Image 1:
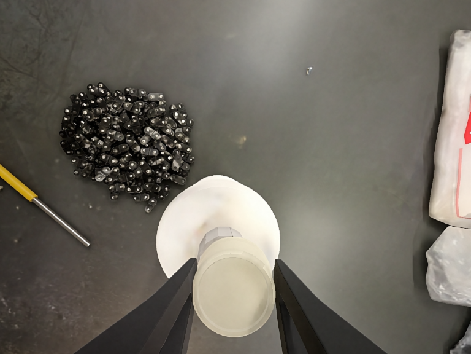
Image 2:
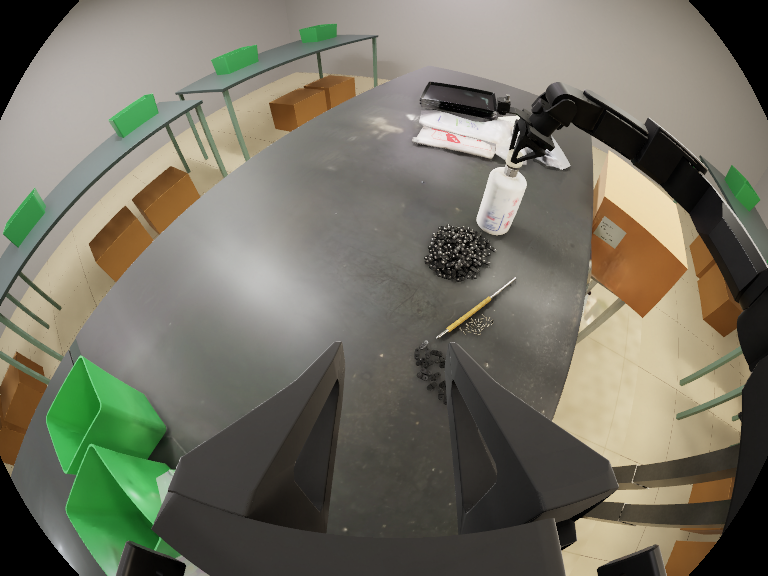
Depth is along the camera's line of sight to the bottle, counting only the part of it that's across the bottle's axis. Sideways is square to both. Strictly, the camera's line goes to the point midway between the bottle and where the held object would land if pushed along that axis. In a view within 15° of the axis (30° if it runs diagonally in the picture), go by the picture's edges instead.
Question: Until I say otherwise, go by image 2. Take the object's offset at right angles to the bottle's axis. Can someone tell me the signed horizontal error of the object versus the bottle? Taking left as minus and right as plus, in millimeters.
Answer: +0.9 mm

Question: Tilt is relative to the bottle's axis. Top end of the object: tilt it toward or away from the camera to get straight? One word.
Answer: away

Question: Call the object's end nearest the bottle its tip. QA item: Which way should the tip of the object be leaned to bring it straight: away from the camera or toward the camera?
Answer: The tip should be leaned 9° toward the camera.

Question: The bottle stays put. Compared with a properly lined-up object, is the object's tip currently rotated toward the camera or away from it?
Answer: The tip is rotated 9° away from the camera.

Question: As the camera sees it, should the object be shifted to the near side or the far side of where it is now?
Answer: the near side

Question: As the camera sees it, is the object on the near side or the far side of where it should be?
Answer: the far side

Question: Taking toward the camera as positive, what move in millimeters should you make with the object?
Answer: 5.2 mm

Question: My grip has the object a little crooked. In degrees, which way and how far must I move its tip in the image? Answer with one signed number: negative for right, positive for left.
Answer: 5°

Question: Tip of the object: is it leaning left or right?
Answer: Right.
